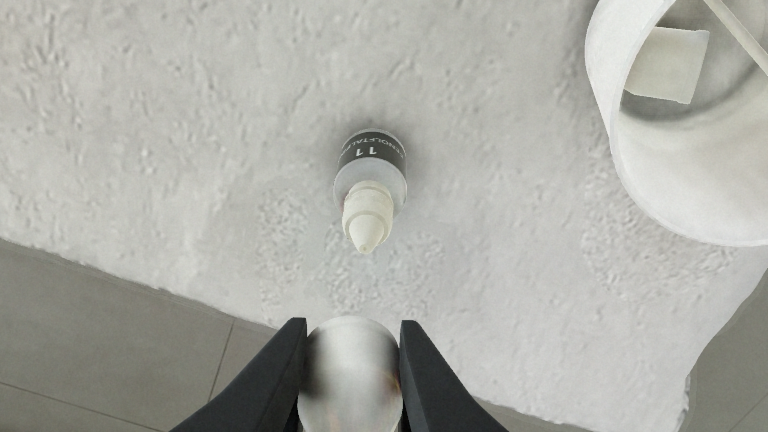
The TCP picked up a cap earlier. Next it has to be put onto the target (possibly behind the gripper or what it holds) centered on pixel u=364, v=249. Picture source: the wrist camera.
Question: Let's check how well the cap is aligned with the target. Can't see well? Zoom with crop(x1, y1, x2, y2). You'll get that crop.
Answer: crop(200, 162, 470, 432)
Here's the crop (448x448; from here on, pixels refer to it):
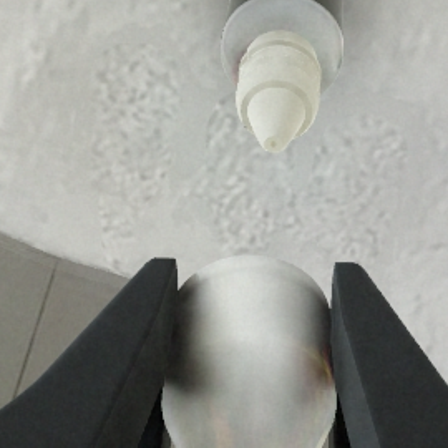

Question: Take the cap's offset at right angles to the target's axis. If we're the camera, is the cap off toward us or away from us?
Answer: away from us

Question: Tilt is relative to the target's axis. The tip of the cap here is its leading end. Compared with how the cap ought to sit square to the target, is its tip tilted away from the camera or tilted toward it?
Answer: Away from the camera

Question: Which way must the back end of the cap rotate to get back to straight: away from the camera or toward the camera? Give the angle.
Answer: Away from the camera, 7°

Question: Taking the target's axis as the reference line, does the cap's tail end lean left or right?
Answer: Right

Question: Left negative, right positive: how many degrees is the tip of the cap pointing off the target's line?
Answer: -5°

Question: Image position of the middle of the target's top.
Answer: [273, 144]

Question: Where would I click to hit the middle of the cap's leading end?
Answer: [250, 321]

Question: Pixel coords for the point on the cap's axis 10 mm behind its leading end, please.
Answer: [249, 378]

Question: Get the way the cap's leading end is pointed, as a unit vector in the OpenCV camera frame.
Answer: [-0.05, -0.40, 0.91]

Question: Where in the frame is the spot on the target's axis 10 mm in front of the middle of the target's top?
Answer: [267, 182]

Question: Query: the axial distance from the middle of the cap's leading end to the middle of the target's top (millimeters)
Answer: 35.5

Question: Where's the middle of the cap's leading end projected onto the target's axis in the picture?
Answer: [248, 306]

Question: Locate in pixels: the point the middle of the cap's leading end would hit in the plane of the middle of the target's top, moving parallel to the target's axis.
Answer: [274, 157]

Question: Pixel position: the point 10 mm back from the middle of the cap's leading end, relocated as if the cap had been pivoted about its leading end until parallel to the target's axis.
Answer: [240, 385]
